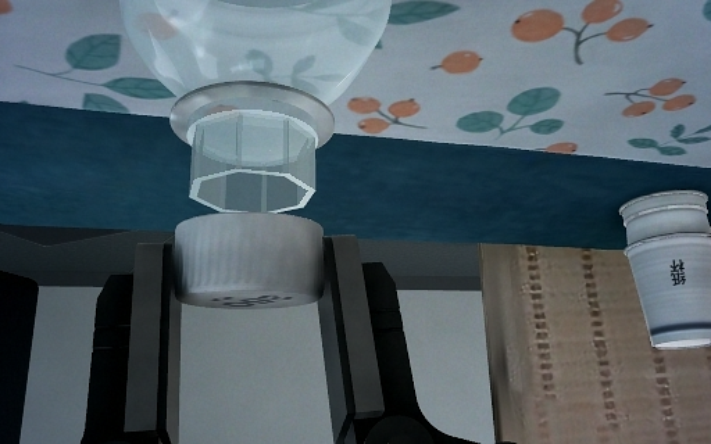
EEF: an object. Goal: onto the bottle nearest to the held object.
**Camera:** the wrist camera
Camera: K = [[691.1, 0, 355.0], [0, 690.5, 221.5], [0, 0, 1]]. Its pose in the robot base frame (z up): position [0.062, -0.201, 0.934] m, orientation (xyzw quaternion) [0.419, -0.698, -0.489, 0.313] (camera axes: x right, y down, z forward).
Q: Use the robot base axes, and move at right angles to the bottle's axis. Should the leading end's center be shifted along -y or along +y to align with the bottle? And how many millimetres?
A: -y, 6.0 mm
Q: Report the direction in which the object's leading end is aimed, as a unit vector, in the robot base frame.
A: [0.08, -0.04, -1.00]
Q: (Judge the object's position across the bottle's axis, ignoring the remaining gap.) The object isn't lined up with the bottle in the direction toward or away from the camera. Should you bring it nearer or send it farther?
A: Nearer
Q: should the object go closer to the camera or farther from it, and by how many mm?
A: closer to the camera, 10.1 mm
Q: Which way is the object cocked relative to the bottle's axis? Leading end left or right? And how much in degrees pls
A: left, 1°
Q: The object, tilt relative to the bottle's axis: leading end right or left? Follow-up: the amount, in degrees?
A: left, 1°
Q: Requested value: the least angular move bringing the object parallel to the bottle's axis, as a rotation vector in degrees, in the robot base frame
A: [2, 4, 0]
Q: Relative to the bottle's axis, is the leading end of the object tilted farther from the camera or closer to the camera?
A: closer
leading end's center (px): [250, 230]
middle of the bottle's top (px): [252, 193]
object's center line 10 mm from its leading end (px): [250, 278]
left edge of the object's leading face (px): [175, 229]
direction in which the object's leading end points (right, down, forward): [-0.03, -0.97, 0.24]
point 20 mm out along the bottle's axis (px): [249, 295]
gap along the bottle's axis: 4.0 mm
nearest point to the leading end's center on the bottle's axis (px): [251, 213]
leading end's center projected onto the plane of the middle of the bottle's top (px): [250, 211]
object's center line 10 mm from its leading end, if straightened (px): [249, 277]
